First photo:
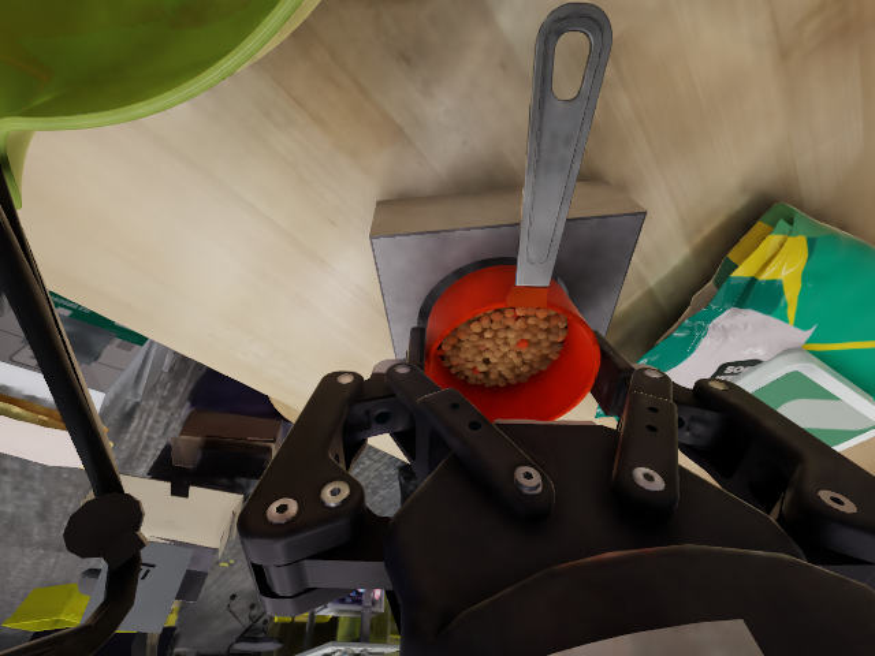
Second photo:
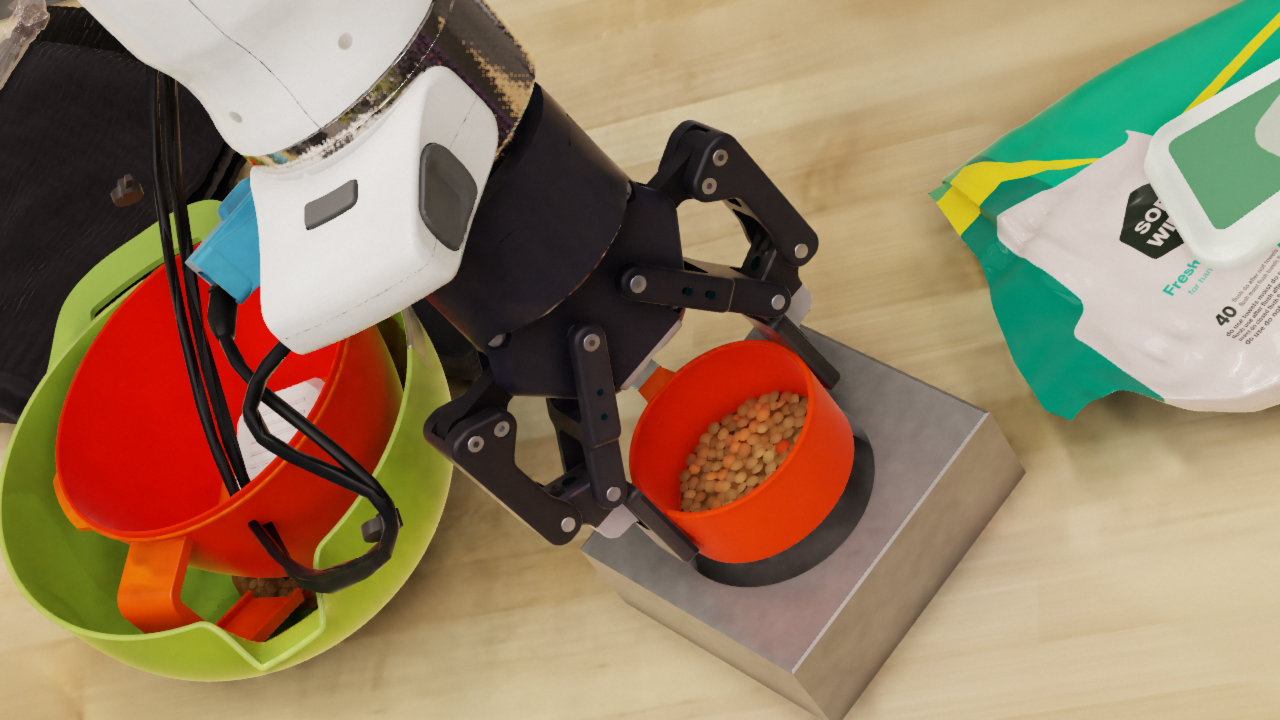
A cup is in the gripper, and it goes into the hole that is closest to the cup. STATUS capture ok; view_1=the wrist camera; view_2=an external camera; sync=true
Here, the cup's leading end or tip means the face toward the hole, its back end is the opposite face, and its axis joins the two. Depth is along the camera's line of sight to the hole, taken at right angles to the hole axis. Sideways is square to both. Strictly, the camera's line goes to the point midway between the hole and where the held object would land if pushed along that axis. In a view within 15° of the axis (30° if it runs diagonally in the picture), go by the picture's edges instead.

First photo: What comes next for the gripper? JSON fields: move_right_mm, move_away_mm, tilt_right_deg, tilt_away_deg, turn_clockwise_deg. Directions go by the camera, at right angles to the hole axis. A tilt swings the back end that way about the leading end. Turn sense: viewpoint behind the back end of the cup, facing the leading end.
{"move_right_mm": -1.8, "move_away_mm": 0.7, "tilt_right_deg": 0, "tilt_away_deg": 7, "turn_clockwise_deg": 0}
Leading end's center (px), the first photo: (498, 330)
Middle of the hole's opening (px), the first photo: (493, 324)
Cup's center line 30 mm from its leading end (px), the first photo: (509, 370)
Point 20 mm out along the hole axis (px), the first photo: (500, 352)
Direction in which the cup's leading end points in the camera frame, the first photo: [-0.01, -0.57, 0.82]
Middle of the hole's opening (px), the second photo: (771, 490)
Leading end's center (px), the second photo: (765, 476)
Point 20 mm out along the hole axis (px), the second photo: (749, 461)
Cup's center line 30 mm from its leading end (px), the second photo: (723, 431)
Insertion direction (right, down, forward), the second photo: [0.42, 0.55, 0.72]
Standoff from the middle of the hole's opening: 6.2 mm
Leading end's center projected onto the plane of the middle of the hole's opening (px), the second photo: (771, 485)
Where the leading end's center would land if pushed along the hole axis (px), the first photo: (496, 322)
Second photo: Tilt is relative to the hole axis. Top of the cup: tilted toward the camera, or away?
Away
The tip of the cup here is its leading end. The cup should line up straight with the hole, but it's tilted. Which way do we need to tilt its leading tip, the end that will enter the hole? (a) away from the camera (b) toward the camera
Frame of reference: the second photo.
a
